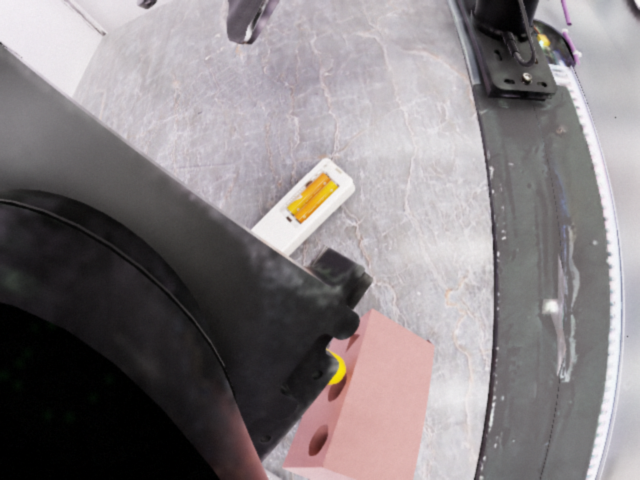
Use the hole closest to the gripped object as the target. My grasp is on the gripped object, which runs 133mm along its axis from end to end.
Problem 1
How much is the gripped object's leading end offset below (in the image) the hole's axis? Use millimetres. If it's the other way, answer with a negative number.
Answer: -6.5
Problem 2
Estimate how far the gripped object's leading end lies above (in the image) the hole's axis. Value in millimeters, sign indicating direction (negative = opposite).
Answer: 6.5
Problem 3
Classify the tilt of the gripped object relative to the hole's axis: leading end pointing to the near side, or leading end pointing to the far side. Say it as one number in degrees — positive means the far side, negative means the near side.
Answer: 13.2
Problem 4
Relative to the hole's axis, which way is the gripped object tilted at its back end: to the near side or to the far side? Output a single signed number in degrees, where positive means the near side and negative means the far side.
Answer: 13.2
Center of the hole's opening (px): [337, 386]
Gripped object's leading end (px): [340, 375]
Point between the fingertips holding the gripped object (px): [183, 273]
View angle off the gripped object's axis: 56.5 degrees
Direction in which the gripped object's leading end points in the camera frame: [0.76, 0.59, 0.29]
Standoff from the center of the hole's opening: 1.6 mm
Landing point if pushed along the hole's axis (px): [343, 376]
